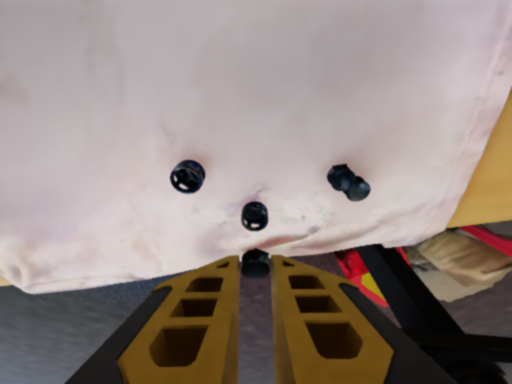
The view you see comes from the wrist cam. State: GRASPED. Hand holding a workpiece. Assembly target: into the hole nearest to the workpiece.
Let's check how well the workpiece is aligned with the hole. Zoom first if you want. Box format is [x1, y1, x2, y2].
[180, 200, 280, 300]
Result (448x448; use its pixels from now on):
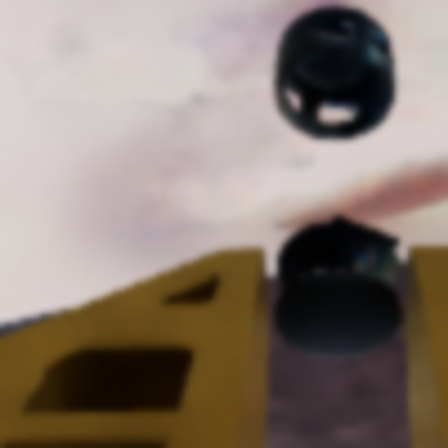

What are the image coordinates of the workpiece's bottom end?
x=337, y=260

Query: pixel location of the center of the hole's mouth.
x=335, y=97

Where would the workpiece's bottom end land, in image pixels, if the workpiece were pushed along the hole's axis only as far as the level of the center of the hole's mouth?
x=336, y=107

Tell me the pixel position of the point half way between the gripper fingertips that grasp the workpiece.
x=337, y=275

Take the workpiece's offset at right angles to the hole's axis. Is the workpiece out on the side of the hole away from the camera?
Yes

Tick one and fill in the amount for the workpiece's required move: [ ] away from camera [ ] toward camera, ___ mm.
Toward camera, 1.7 mm

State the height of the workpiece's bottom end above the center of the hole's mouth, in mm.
25.1

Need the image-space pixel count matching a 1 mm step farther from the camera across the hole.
5.8

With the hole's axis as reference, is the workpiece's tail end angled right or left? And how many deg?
0 degrees

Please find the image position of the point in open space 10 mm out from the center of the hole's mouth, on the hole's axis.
x=335, y=150

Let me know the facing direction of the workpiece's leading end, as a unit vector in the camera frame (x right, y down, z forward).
[-0.01, -0.53, 0.85]
